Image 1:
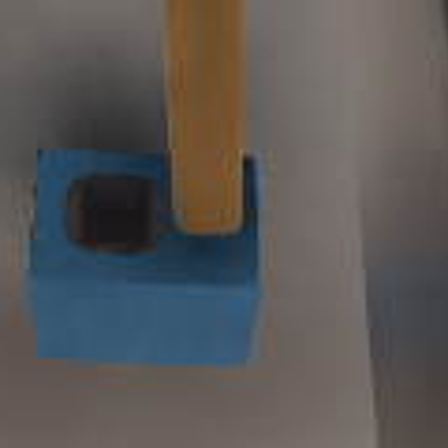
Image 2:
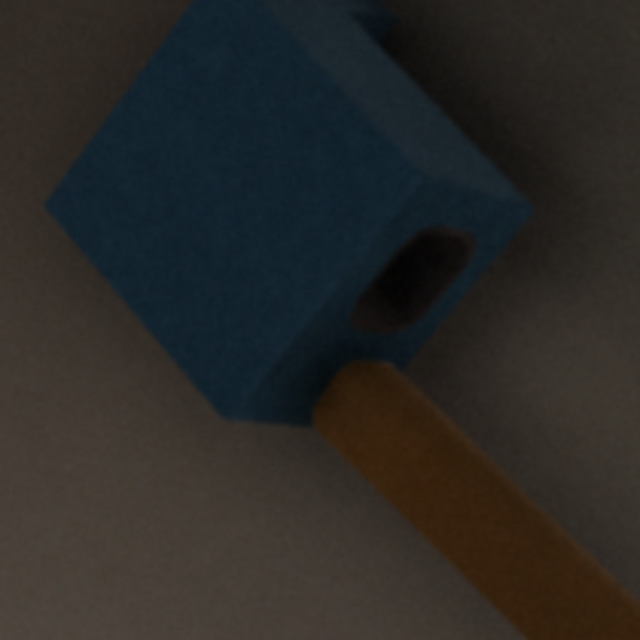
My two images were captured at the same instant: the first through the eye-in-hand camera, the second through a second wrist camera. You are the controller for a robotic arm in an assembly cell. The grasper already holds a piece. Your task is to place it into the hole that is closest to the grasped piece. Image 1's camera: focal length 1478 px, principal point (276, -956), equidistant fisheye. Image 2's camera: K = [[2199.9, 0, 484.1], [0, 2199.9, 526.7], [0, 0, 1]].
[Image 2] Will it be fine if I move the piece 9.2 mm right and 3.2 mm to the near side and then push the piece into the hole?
Not yet. Swing the piece's rear end 4° left, pivoting on its leading end. Then make that move, and slide it straight in.

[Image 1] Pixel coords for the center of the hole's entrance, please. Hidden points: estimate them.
(114, 213)

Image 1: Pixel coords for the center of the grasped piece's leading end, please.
(208, 212)

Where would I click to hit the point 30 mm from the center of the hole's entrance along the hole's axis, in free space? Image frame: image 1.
(116, 72)

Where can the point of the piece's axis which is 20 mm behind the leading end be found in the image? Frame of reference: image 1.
(205, 117)

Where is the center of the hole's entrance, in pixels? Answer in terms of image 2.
(413, 281)

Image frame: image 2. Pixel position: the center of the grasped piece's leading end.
(345, 388)

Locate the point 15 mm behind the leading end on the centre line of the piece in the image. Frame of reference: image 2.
(479, 519)

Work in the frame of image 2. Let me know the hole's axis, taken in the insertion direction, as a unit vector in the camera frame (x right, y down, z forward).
[-0.62, -0.71, 0.34]

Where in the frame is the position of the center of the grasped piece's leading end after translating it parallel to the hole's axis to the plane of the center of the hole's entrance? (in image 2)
(335, 376)

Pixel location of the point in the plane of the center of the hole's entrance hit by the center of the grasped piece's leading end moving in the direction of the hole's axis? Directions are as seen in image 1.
(207, 217)

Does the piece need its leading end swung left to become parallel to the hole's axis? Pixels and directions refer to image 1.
yes

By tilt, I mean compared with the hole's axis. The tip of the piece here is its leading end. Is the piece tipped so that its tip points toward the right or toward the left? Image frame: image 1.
Its tip points toward the right.
